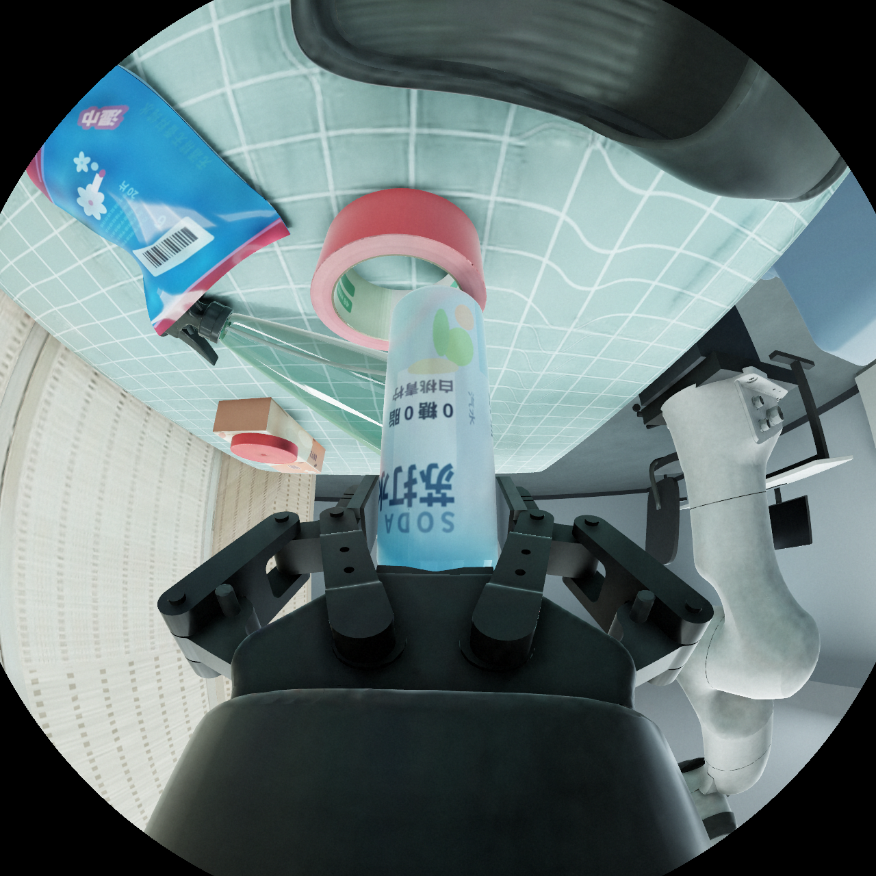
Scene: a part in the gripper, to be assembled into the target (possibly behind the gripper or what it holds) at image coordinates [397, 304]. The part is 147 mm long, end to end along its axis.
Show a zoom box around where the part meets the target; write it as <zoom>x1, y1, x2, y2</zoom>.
<zoom>200, 180, 670, 650</zoom>
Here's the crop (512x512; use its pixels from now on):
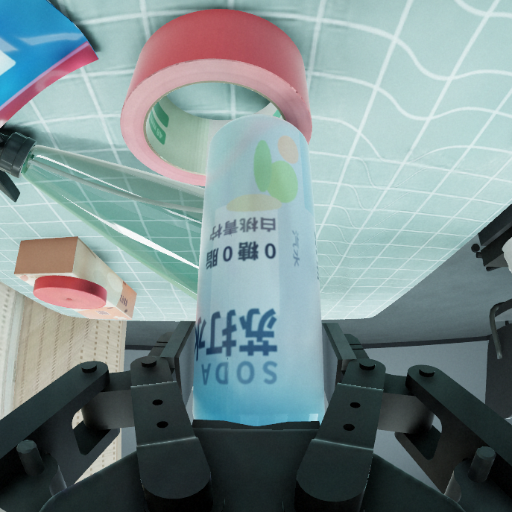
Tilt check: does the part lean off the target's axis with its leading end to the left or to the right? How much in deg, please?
right, 1 deg
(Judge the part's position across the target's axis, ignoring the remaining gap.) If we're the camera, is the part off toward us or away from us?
away from us
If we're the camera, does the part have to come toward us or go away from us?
toward us
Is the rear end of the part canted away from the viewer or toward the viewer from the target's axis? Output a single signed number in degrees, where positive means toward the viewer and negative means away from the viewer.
+1
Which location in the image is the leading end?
x=258, y=141
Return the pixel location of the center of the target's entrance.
x=215, y=135
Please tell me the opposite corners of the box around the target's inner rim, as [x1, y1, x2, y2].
[145, 83, 285, 175]
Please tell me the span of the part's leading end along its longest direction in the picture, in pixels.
84 px
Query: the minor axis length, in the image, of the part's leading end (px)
54 px
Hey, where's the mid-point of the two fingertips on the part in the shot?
x=258, y=347
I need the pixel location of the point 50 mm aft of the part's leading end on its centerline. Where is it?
x=258, y=223
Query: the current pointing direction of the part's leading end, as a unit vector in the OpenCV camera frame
[0.00, -0.94, 0.35]
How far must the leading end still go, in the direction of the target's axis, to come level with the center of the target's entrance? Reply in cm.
0.25 cm
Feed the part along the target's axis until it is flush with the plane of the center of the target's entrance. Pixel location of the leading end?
x=258, y=138
